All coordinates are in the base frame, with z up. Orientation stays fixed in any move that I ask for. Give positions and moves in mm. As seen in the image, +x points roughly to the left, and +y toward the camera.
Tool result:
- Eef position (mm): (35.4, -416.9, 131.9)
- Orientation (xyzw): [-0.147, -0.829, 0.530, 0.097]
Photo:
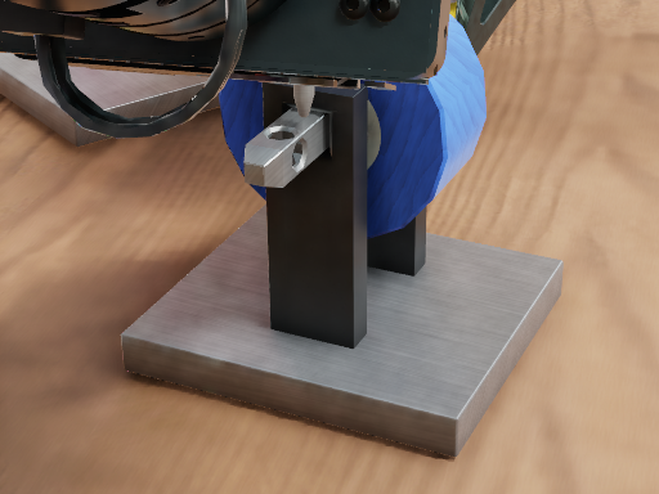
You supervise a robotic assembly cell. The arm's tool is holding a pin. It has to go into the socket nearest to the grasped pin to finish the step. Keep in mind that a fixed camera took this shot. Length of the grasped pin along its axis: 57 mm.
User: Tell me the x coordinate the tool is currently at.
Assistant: 35.4
